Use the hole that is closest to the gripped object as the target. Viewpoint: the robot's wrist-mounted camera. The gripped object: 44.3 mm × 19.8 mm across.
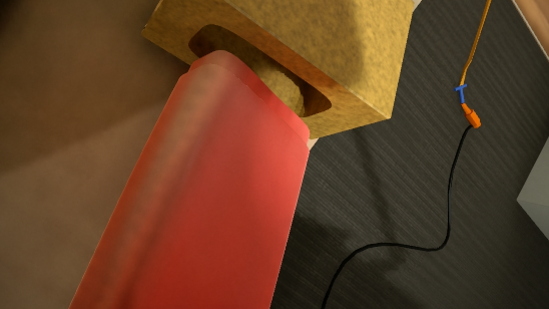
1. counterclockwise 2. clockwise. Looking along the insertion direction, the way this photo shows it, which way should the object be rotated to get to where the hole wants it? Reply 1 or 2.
1
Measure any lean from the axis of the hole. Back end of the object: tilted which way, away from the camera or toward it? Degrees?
Toward the camera, 9°
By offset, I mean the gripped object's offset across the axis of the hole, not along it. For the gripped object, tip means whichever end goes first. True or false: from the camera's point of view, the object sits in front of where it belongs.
False
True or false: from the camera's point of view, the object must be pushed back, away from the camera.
False
